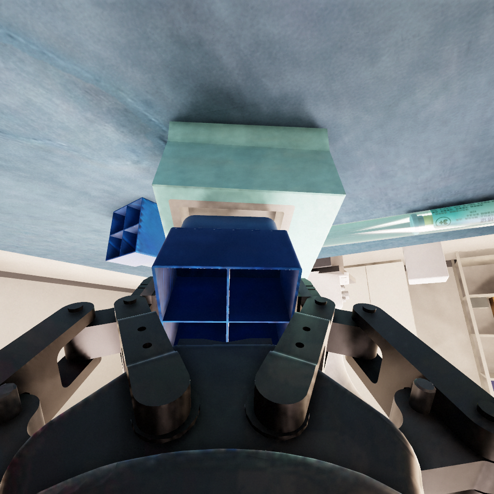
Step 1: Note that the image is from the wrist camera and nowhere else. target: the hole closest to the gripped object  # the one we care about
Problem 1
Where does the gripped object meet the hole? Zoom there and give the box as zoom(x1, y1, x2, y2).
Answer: zoom(120, 200, 350, 430)
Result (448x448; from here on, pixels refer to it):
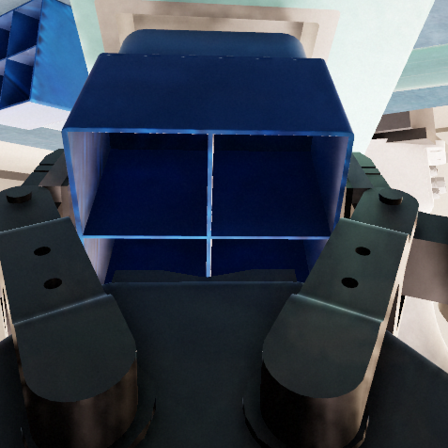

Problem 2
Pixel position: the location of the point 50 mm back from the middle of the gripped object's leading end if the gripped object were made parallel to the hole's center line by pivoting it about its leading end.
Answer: (206, 251)

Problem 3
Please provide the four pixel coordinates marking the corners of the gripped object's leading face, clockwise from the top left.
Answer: (119, 27), (307, 33), (290, 180), (131, 178)

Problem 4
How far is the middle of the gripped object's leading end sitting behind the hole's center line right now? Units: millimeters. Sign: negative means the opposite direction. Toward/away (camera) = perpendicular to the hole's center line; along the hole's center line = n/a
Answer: -3.2

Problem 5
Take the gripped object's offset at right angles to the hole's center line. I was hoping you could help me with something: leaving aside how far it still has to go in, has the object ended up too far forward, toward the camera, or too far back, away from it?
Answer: forward

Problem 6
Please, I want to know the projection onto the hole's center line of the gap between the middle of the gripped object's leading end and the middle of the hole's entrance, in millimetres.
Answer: 14.9 mm

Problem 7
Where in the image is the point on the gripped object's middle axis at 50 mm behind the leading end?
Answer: (209, 210)

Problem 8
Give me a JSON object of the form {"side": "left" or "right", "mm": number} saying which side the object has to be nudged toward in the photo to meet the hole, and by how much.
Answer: {"side": "right", "mm": 0.8}

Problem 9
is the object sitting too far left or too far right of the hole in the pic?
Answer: too far left

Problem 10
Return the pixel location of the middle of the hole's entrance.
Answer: (216, 84)

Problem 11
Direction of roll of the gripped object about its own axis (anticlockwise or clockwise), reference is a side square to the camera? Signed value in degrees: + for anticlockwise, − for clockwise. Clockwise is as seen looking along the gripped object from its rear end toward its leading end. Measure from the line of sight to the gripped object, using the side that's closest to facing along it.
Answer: 0.7

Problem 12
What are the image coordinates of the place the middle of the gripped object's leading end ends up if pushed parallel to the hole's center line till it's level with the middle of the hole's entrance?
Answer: (214, 78)

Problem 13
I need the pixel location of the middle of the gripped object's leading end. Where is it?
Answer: (212, 110)

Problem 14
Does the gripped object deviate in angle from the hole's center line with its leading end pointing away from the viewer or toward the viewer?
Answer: Away

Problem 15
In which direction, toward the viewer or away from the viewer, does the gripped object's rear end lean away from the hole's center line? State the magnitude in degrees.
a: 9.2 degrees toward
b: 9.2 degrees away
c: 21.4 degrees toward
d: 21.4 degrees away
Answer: c

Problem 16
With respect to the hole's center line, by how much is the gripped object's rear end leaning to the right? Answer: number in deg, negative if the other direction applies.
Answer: 0.5
